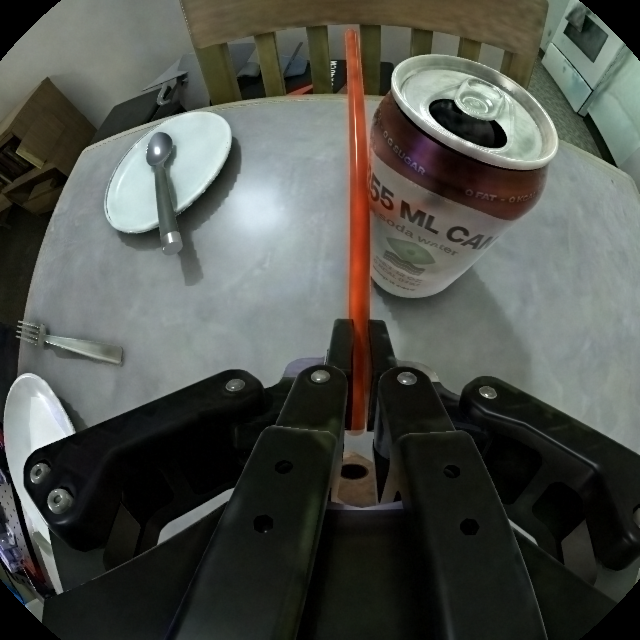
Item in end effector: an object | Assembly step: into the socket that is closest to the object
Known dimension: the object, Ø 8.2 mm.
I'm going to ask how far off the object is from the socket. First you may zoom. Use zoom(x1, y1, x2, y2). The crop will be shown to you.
zoom(300, 360, 440, 500)
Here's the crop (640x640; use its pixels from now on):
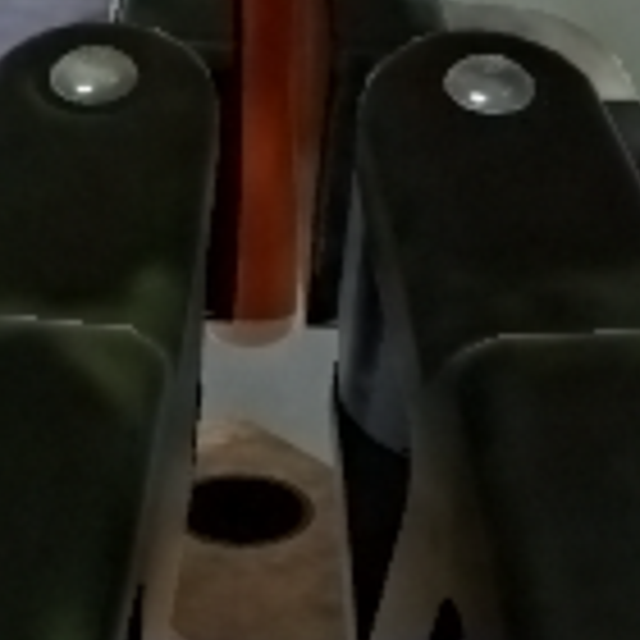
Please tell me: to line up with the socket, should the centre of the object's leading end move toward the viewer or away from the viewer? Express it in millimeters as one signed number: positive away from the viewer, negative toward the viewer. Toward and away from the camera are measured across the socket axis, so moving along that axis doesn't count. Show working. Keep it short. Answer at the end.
Leading end at (248, 333), socket at (240, 508)
Gap along the axis ≈ 16.7 mm
Pushed straight in, it lands at (239, 496)
Its miss has a component of 12.9 px away from the viewer
Scale that way ≈ 5.57 px/mm
Offset = 12.9 / 5.57 = 2.3 mm
=> -2.3
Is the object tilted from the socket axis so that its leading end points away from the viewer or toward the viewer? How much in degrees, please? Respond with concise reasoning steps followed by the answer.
If it were straight, the object would be seen about 66° from end-on
It's seen about 70° from end-on
Its rear end leans 70 - 66 = 4° away from the viewer, so its leading end points toward the viewer
=> toward, 4 degrees
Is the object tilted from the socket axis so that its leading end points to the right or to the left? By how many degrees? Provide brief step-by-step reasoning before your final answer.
Leading end at (248, 333)
20 mm back along its center line: (260, 110)
If it were straight, that would be at (257, 113)
The difference has a component of 2.6 px to the right
At about 11.98 px/mm, that's 2.6 / 11.98 = 0.2 mm
Its rear end leans asin(0.2 / 20) = 1° that way, so its leading end points to the left
=> left, 1 degree
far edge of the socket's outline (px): (242, 478)
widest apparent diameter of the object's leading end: 94 px
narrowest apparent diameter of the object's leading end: 31 px
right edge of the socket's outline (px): (304, 510)
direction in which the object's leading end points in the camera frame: [-0.03, 1.00, -0.04]
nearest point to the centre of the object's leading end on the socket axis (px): (250, 344)
